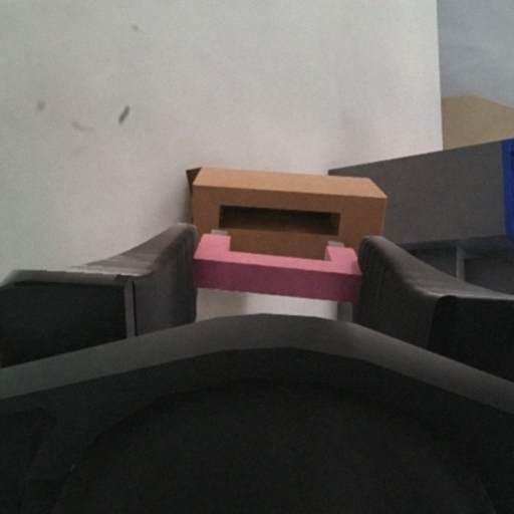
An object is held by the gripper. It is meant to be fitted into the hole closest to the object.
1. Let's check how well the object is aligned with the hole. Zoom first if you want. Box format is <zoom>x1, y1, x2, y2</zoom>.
<zoom>160, 70, 420, 330</zoom>
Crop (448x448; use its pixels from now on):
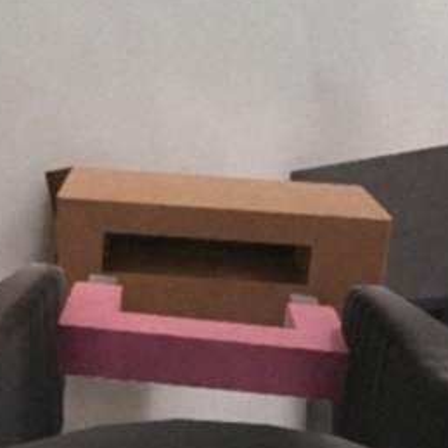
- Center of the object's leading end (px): (201, 291)
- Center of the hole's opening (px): (206, 258)
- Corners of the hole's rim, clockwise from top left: (103, 232), (312, 246), (307, 285), (101, 271)
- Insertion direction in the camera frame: [0.00, -0.32, 0.95]
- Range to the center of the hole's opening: 21.0 cm
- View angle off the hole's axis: 15°
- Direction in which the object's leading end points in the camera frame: [0.02, -0.30, 0.95]
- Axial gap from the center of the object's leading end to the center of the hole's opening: 29.0 mm
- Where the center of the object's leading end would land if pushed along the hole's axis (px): (197, 251)
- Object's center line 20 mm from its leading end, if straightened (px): (204, 326)
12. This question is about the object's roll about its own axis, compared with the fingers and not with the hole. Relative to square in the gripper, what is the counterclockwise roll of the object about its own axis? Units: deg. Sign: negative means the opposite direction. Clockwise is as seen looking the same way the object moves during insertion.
-3
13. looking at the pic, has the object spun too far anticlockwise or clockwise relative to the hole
clockwise
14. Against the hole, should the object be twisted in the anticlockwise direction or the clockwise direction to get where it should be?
anticlockwise
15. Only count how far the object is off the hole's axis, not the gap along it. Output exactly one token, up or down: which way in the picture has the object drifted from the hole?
up
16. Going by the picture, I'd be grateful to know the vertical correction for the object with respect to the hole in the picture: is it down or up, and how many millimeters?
Down, 1.6 mm
